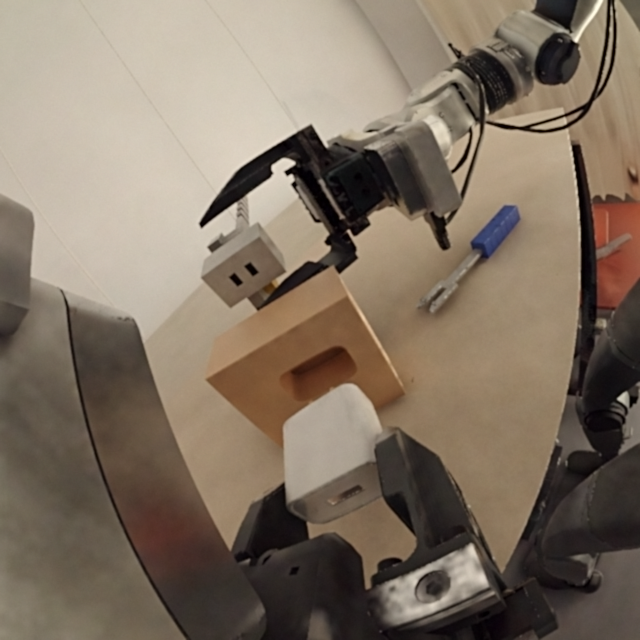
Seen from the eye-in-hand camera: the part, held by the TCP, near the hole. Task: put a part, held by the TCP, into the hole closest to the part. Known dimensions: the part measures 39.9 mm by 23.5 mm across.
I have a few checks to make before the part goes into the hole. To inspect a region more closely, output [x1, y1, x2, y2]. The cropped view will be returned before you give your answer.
[100, 260, 430, 590]
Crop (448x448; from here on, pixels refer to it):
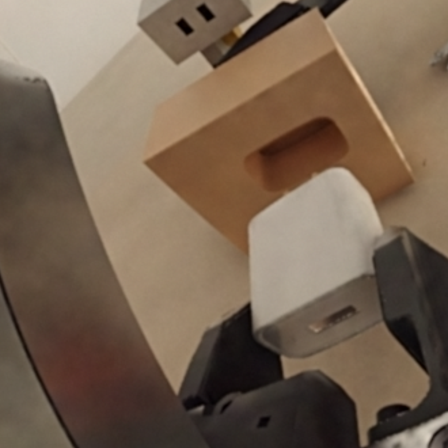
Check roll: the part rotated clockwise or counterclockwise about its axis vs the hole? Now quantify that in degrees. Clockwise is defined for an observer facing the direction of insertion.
5° counterclockwise
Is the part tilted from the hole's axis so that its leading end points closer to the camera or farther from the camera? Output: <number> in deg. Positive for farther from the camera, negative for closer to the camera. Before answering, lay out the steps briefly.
If it were straight, the part would be seen about 44° from end-on
It's seen about 38° from end-on
Its rear end leans 44 - 38 = 6° closer to the camera, so its leading end points farther from the camera
=> 6
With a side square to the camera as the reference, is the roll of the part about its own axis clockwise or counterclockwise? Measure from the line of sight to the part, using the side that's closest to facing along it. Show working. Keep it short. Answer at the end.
Across its leading end, its midline runs from [288, 195] to [319, 175]
Square to the camera, that would run from [284, 189] to [322, 181]
So it's rolled about 27° counterclockwise
=> Counterclockwise
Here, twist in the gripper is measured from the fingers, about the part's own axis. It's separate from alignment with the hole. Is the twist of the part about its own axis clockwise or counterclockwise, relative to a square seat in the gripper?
Counterclockwise
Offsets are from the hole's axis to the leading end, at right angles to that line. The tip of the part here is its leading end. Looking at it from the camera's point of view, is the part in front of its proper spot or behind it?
front
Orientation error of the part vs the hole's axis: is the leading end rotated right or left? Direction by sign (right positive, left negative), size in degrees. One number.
1
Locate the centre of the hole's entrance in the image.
[296, 156]
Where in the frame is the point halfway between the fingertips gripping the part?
[326, 268]
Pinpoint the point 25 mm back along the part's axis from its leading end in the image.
[312, 231]
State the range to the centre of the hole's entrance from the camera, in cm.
18.0 cm
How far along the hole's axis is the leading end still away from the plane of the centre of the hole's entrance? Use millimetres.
23.0 mm
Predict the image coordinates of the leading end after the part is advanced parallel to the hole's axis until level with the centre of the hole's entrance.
[295, 147]
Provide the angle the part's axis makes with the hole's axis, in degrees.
7
